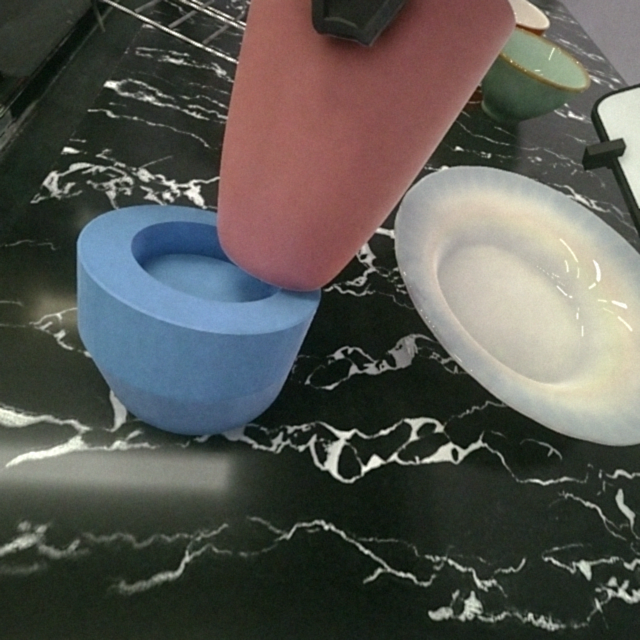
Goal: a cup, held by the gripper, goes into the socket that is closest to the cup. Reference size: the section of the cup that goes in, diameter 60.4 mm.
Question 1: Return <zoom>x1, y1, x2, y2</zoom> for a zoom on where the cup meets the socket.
<zoom>70, 0, 460, 390</zoom>
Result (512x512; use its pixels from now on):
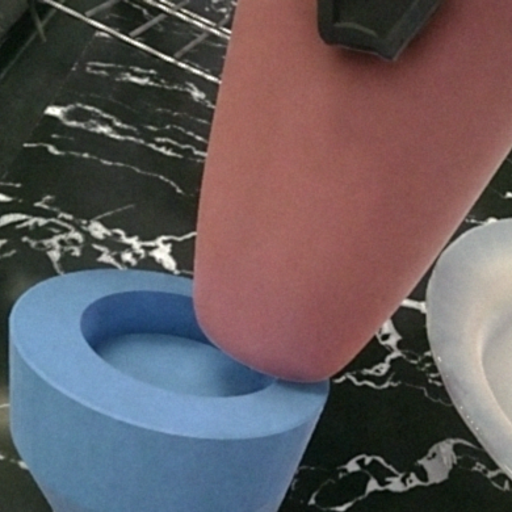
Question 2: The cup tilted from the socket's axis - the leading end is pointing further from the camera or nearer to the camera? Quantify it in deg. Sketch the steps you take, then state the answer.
If it were straight, the cup would be seen about 64° from end-on
It's seen about 64° from end-on
Its rear end leans 64 - 64 = 0°
=> 0 deg
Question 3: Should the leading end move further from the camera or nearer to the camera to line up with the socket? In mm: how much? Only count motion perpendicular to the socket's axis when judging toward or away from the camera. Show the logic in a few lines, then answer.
Leading end at [268, 339], socket at [189, 338]
Gap along the axis ≈ 1.9 mm
Pushed straight in, it lands at [266, 343]
Its miss has a component of 17.1 px further from the camera
Scale that way ≈ 1.42 px/mm
Offset = 17.1 / 1.42 = 12.0 mm
=> 12.0 mm nearer
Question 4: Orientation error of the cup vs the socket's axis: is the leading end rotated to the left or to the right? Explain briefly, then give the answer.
Leading end at [268, 339]
50 mm back along its center line: [330, 196]
If it were straight, that would be at [317, 190]
The difference has a component of 14.1 px to the right
At about 3.49 px/mm, that's 14.1 / 3.49 = 4.0 mm
Its rear end leans asin(4.0 / 50) = 5° that way, so its leading end points to the left
=> Left
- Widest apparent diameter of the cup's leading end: 151 px
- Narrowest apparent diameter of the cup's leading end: 66 px
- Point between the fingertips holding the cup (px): [403, 77]
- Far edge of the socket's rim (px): [205, 300]
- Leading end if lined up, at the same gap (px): [190, 332]
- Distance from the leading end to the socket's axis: 27.3 mm
